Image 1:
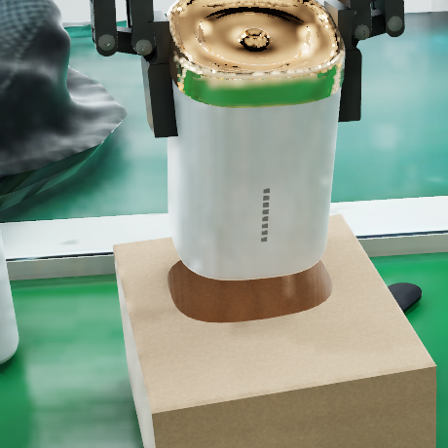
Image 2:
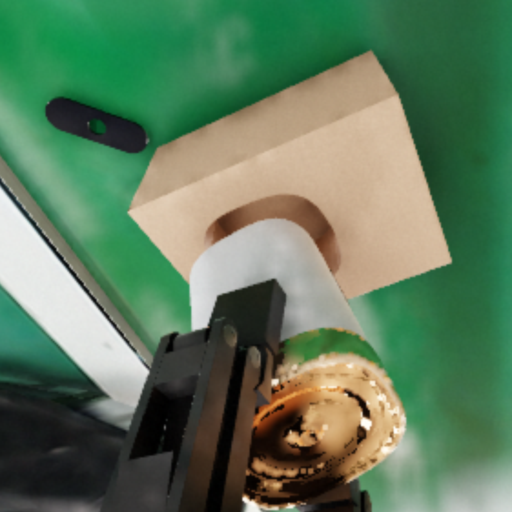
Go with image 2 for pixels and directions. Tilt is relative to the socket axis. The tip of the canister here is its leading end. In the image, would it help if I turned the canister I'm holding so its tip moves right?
Yes

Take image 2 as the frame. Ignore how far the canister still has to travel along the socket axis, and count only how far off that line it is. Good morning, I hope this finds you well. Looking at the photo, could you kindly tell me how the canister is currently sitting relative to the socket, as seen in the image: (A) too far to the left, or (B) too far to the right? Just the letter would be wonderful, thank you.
A

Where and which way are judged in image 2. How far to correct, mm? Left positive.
-4.7 mm

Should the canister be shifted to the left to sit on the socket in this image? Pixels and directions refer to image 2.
No

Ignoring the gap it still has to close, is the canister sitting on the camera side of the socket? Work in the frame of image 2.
No

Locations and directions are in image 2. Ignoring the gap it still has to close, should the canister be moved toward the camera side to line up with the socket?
Yes

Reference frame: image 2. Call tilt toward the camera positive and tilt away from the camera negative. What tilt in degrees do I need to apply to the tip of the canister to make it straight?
+8.8°

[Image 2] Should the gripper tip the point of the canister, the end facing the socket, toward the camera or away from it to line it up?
Toward the camera

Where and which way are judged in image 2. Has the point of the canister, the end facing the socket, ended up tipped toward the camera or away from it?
Away from it
